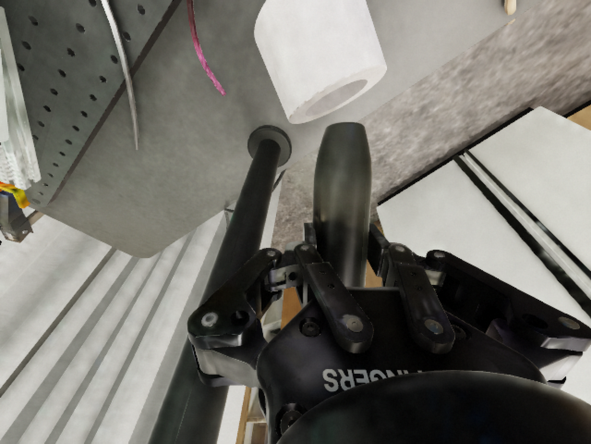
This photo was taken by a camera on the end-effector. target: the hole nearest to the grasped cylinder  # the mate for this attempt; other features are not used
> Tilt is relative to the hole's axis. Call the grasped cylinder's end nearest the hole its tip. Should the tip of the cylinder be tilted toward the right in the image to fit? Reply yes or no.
no
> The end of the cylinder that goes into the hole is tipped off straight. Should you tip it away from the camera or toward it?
toward
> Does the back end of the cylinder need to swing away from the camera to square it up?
Yes
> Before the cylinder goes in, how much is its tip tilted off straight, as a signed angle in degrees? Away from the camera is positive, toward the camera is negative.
+8°
